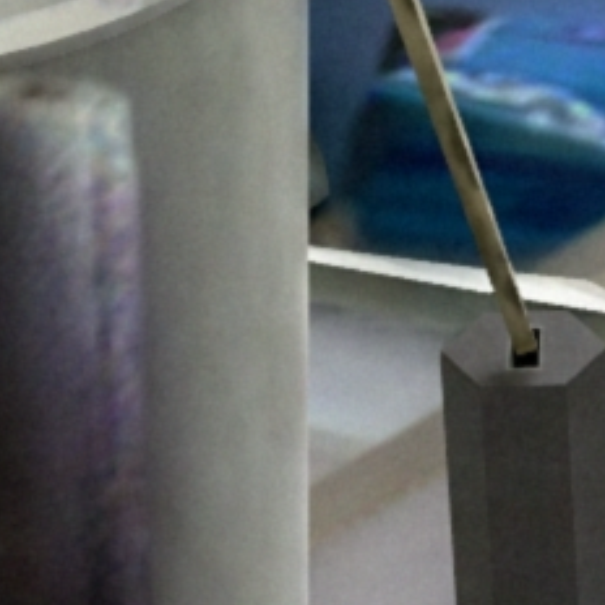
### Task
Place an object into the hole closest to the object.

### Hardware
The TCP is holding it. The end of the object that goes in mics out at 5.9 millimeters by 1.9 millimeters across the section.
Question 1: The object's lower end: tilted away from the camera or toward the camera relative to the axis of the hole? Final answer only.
Away

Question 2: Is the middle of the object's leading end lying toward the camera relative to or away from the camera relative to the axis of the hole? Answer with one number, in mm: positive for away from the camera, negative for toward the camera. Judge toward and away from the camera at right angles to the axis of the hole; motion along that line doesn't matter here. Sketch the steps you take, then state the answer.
Lower end at (526, 349), hole at (524, 348)
Gap along the axis ≈ 1.7 mm
Pushed straight in, it lands at (527, 365)
Its miss has a component of 17.3 px toward the camera
Scale that way ≈ 5.77 px/mm
Offset = 17.3 / 5.77 = 3.0 mm
So: -3.0

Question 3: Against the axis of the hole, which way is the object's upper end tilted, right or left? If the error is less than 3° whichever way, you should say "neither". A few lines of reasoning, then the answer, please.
Lower end at (526, 349)
30 mm back along its center line: (433, 83)
If it were straight, that would be at (509, 50)
The difference has a component of 77.1 px left
At about 11.63 px/mm, that's 77.1 / 11.63 = 6.6 mm
Its upper end leans asin(6.6 / 30) = 13° that way, so its lower end points right
So: Left
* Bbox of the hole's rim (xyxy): [509, 328, 540, 367]
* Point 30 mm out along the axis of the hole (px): (507, 50)
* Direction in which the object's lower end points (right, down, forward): [0.28, 0.77, 0.57]
